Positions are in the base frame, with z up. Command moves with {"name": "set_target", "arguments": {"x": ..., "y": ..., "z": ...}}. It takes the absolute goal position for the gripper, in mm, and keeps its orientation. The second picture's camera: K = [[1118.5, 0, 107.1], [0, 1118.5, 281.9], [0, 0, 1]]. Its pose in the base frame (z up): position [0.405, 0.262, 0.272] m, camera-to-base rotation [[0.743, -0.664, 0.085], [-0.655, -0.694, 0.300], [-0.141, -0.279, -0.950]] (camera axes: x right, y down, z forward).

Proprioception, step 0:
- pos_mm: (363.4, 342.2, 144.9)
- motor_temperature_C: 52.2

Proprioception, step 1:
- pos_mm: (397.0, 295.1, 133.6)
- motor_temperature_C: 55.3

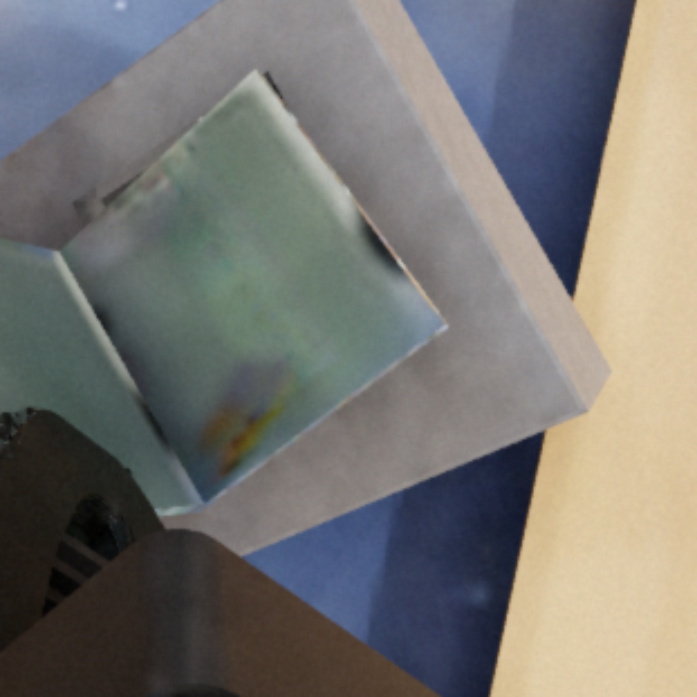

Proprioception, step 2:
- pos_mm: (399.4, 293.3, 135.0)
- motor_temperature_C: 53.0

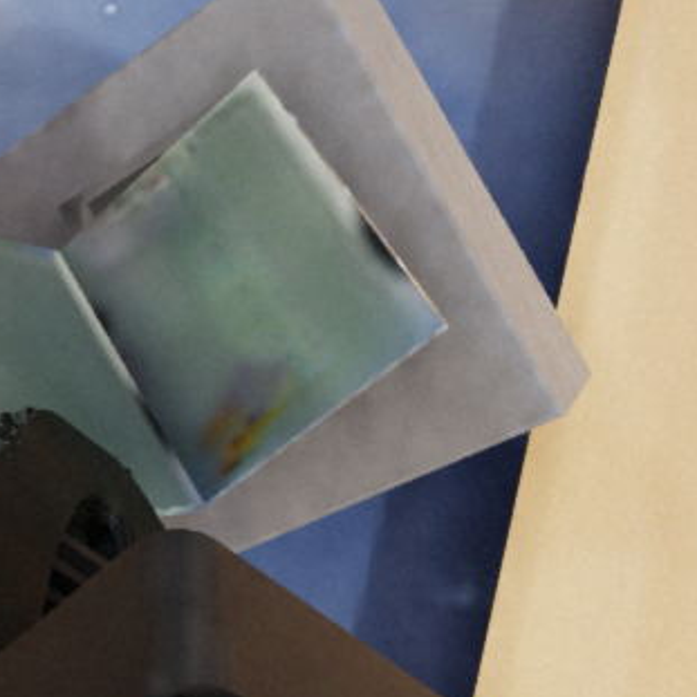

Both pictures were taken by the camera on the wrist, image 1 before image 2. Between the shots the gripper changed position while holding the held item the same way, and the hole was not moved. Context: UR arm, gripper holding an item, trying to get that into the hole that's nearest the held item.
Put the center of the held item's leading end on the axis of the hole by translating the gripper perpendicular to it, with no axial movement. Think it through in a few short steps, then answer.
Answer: Now at (399.4, 293.3, 135.0)
Move by (-9.8, 13.0, -5.7)
x: 399.4 - 9.8 = 389.6
y: 293.3 + 13.0 = 306.3
z: 135.0 - 5.7 = 129.3
Final answer: {"name": "set_target", "arguments": {"x": 389.6, "y": 306.3, "z": 129.3}}
